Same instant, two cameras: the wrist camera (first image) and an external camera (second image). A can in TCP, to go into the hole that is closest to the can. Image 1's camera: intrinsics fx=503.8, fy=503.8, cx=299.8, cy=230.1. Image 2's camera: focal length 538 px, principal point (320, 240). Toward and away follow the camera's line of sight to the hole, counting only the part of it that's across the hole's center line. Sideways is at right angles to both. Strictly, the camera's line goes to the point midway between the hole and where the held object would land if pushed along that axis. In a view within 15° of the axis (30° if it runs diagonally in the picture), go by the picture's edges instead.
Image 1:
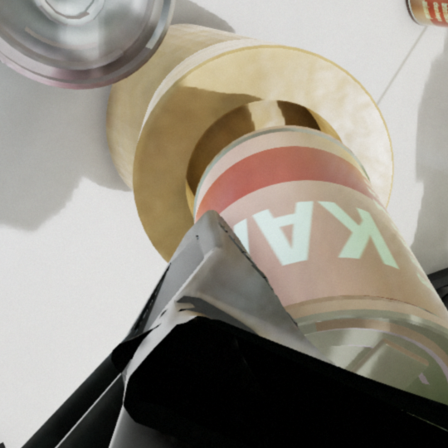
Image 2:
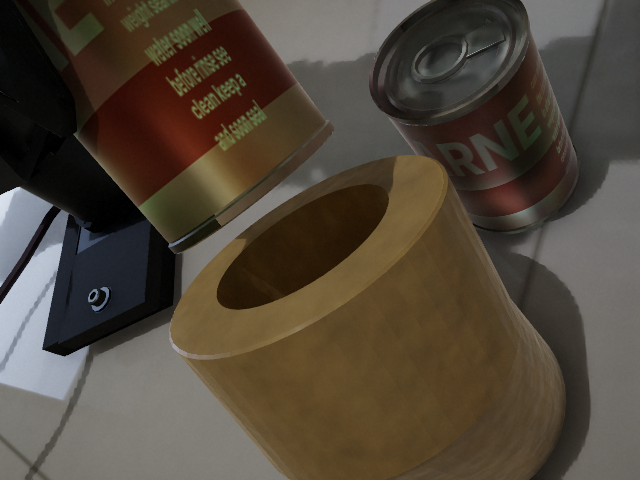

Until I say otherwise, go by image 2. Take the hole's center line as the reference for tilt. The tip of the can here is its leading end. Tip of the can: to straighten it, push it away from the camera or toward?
Away

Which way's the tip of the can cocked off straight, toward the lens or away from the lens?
Toward

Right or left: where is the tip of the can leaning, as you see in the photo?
right

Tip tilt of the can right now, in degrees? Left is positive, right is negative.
-5°
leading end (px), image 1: (284, 211)
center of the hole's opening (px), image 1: (271, 185)
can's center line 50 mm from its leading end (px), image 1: (308, 318)
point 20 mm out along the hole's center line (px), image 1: (283, 205)
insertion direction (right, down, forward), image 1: [-0.23, -0.38, 0.90]
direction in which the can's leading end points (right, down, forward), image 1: [-0.13, -0.49, 0.86]
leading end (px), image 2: (254, 189)
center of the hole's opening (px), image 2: (299, 241)
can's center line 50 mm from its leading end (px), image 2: (126, 29)
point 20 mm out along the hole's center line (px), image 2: (261, 182)
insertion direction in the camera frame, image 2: [0.50, 0.78, 0.36]
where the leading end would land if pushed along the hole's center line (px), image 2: (292, 246)
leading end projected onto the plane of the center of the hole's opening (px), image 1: (273, 191)

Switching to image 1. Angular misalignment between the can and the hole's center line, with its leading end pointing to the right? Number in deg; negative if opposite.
8

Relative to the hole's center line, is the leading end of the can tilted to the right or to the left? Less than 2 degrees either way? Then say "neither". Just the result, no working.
right
